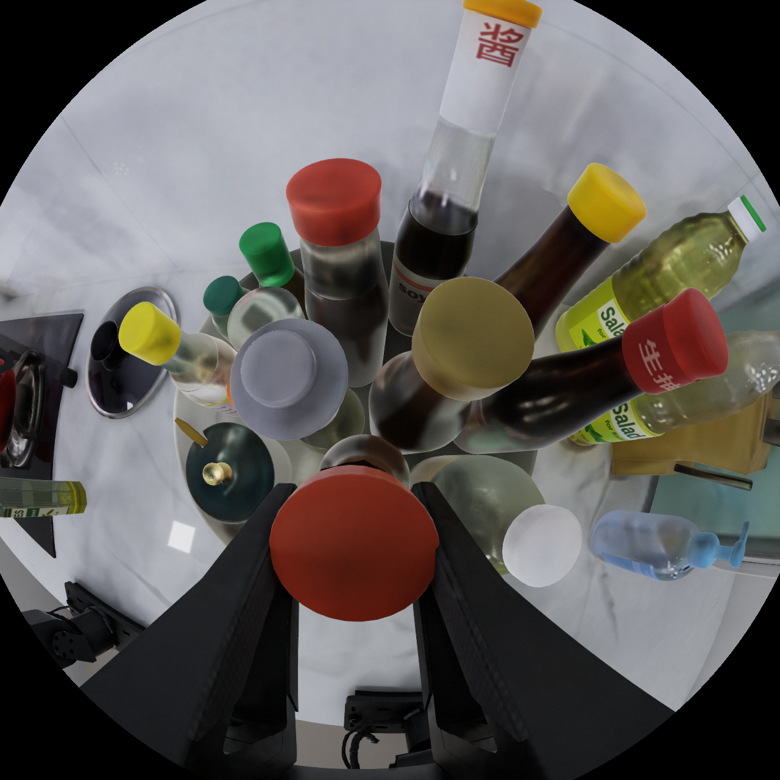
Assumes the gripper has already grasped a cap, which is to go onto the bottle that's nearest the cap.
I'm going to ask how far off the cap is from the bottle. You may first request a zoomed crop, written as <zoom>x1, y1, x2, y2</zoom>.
<zoom>200, 410, 470, 680</zoom>
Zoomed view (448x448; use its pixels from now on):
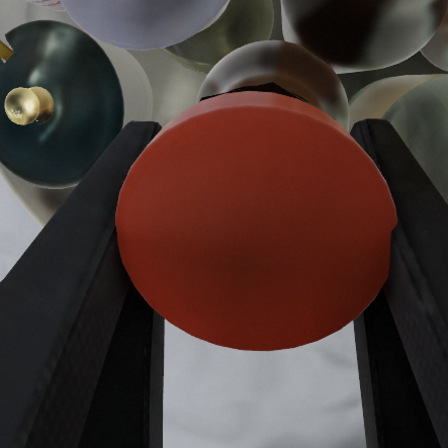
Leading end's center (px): [256, 200]
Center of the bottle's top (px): [257, 174]
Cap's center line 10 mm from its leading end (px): [257, 232]
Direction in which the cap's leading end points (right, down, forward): [-0.13, 0.11, 0.99]
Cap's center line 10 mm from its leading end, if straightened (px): [251, 222]
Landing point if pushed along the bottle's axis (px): [257, 197]
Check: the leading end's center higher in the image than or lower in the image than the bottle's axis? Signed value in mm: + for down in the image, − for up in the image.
3.2
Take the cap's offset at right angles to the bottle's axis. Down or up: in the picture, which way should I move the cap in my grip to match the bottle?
up
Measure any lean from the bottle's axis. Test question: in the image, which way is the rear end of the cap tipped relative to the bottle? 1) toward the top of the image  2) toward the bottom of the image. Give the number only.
2
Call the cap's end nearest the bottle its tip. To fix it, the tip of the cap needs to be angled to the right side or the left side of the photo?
It needs to be angled to the right side.
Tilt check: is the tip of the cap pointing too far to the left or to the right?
left
